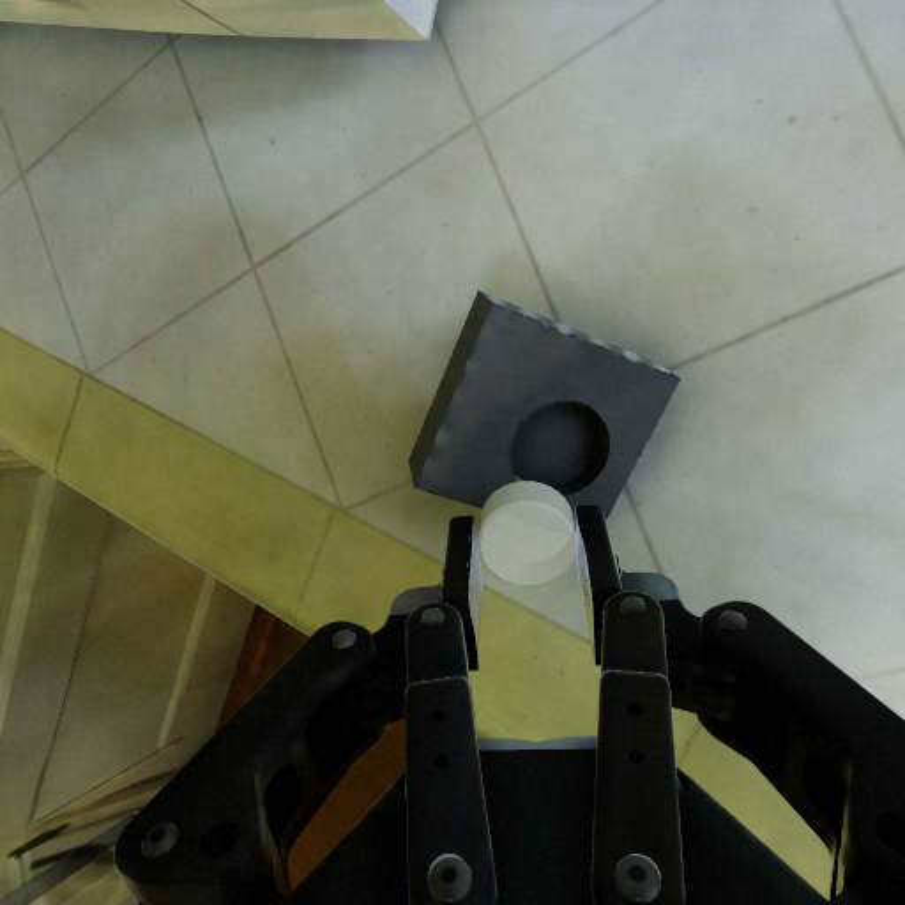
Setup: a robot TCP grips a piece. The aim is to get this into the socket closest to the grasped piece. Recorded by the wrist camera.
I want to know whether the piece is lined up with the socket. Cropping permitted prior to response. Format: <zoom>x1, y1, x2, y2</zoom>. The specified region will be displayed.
<zoom>360, 350, 700, 690</zoom>
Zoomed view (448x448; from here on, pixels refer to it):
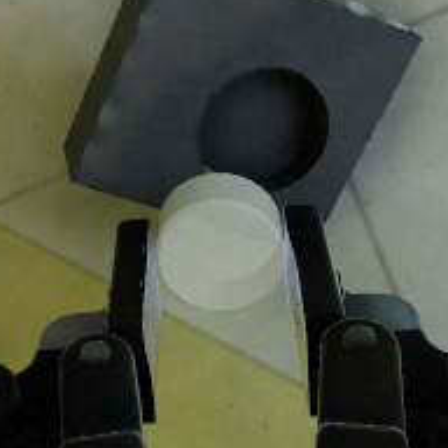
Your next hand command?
Swing the piece's back end 13° right, pivoting on its leading end. Shift the piece 1.06 cm right and 1.95 cm toward the top of the picture. Then push it straight in.
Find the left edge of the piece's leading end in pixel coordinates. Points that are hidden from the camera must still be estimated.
(157, 225)
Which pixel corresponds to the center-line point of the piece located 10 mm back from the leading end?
(219, 251)
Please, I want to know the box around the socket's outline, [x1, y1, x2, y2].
[196, 67, 328, 194]
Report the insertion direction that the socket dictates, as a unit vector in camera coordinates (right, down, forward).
[-0.14, -0.37, 0.92]
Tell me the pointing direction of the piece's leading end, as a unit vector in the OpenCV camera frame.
[0.09, -0.39, 0.92]
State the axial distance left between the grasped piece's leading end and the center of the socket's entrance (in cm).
0.61 cm
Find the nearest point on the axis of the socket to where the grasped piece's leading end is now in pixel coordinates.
(271, 143)
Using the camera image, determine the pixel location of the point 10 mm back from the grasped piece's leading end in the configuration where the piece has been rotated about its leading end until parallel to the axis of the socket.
(230, 251)
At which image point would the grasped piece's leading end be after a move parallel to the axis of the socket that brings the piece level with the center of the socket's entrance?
(212, 216)
